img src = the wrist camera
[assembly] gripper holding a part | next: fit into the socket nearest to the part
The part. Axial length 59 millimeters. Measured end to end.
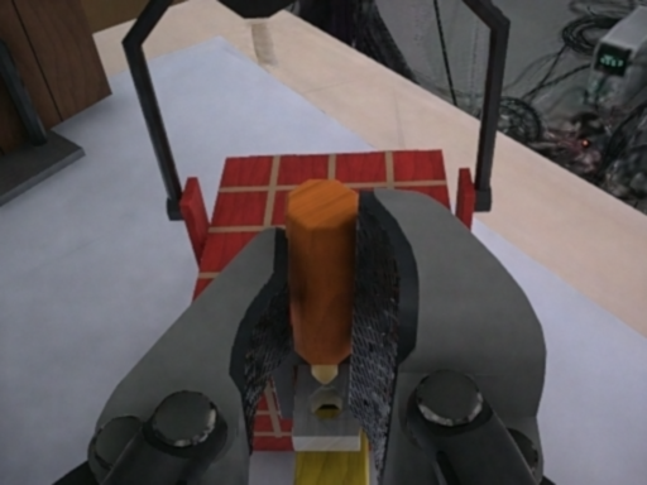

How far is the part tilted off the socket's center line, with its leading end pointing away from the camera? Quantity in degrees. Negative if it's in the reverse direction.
3.4

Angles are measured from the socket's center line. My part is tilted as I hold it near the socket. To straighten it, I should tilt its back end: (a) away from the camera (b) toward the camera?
a

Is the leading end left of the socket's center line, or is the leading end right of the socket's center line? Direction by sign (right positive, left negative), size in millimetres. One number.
0.4

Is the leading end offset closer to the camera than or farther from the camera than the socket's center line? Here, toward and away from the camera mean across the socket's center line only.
Farther

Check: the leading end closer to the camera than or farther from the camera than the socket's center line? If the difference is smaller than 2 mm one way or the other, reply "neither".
Farther

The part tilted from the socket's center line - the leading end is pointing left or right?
Left

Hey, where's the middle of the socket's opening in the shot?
(326, 403)

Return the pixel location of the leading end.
(324, 378)

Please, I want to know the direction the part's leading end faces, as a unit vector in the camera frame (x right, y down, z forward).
[0.01, 0.68, 0.73]

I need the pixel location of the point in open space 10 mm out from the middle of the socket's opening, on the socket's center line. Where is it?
(323, 380)

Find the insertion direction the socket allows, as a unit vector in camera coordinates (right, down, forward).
[0.07, 0.72, 0.69]

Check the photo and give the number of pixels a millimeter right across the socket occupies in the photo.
4.1

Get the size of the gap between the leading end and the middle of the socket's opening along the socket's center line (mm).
6.8 mm

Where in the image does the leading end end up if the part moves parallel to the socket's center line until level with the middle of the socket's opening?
(326, 393)

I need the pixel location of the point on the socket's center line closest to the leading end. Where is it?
(324, 388)
